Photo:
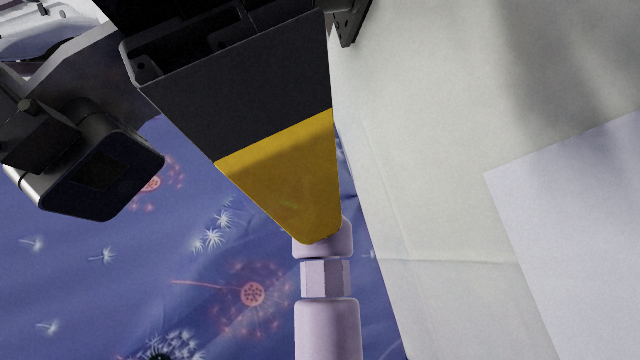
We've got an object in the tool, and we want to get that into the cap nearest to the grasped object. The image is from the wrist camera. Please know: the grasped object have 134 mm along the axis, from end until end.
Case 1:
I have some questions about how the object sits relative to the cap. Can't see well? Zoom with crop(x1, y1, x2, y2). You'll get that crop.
crop(270, 210, 420, 360)
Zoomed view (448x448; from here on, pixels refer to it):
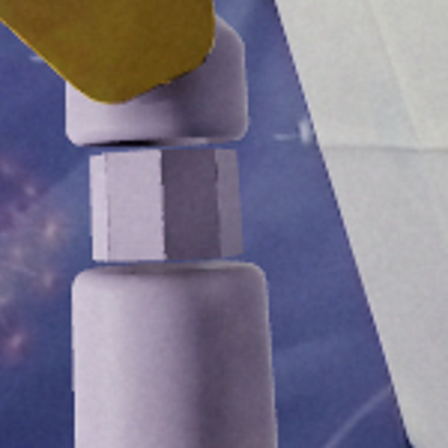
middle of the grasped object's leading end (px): [163, 153]
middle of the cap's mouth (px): [158, 142]
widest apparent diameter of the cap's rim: 155 px
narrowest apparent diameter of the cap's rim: 8 px
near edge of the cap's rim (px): [158, 138]
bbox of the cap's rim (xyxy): [80, 137, 236, 147]
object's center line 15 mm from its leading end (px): [169, 292]
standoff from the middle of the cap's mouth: 1.4 mm
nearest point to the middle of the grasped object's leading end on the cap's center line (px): [158, 154]
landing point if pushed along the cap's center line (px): [162, 141]
